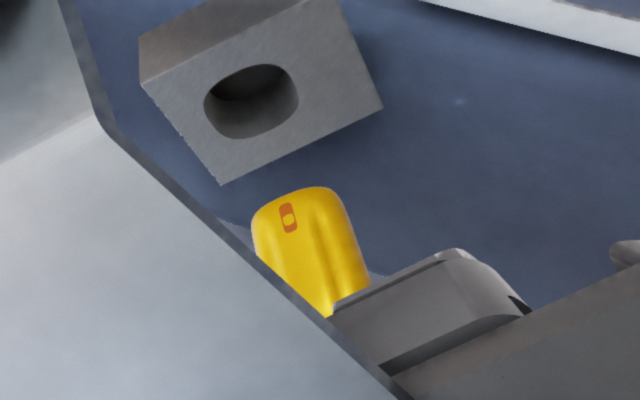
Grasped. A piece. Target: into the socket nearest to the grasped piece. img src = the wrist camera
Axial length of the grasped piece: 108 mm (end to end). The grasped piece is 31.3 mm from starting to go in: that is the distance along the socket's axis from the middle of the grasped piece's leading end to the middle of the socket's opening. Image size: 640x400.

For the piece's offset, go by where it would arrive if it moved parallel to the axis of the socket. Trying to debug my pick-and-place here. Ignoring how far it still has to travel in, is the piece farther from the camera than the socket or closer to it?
Farther

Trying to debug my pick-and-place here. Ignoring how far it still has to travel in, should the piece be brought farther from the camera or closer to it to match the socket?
Closer

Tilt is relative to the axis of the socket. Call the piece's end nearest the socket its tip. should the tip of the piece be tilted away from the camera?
yes

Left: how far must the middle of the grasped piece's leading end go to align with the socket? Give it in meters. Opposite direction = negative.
+0.0045
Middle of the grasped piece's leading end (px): (295, 208)
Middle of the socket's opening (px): (252, 103)
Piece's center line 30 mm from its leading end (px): (322, 301)
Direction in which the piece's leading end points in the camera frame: [-0.26, -0.81, 0.52]
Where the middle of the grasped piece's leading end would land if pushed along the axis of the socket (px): (277, 141)
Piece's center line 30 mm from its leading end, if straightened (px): (318, 289)
